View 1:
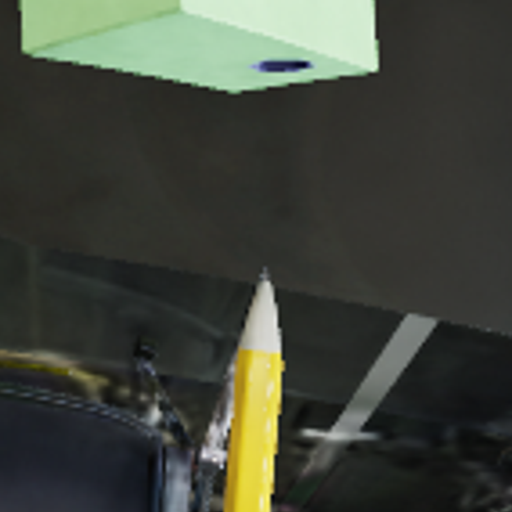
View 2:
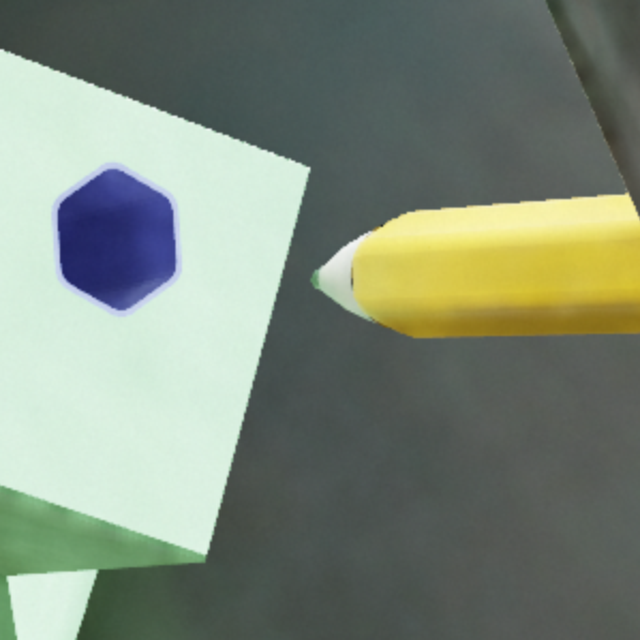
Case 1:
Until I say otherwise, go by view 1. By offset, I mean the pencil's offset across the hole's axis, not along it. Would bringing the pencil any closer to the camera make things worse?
No
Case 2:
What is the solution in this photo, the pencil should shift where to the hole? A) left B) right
B
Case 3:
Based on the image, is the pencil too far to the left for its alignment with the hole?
Yes
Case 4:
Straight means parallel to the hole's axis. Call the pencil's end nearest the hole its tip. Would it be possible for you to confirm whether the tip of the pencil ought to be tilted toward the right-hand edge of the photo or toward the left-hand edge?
It ought to be tilted toward the left-hand edge.
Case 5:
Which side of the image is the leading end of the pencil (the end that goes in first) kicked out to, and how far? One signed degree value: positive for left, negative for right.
-6°
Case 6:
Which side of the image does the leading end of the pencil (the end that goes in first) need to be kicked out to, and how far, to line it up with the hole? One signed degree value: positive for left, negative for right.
6°
